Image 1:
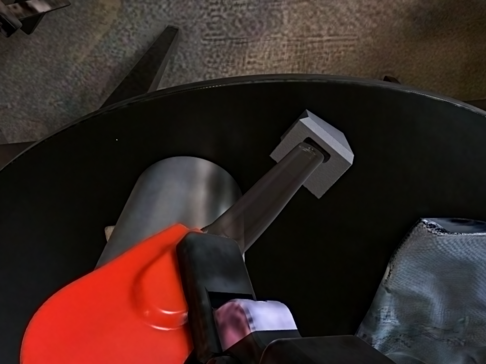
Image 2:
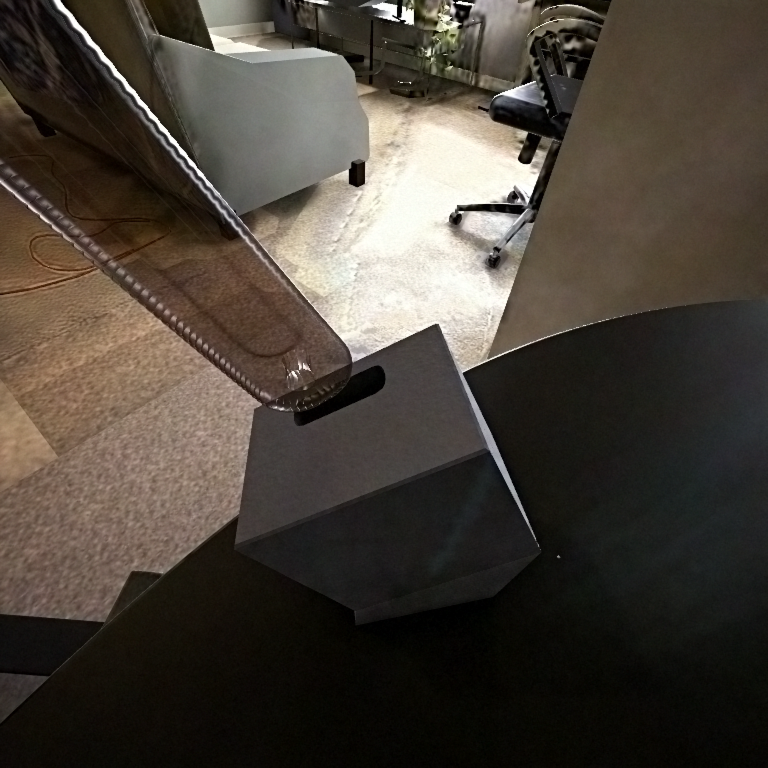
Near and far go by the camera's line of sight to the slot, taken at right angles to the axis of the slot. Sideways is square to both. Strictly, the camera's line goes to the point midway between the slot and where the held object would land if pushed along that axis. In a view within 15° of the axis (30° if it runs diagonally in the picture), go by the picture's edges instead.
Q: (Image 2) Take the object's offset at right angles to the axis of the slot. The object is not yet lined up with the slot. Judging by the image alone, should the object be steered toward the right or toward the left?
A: Toward the right
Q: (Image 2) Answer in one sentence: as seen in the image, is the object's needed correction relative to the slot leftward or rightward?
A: Its needed correction is rightward.
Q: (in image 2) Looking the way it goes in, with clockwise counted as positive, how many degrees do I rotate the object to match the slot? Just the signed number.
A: +7
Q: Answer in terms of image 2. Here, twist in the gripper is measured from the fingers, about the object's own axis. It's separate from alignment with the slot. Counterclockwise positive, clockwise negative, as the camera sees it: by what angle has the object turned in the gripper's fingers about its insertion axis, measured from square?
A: 11°
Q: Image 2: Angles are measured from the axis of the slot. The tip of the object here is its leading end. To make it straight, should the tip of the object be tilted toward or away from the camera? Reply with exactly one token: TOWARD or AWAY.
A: TOWARD
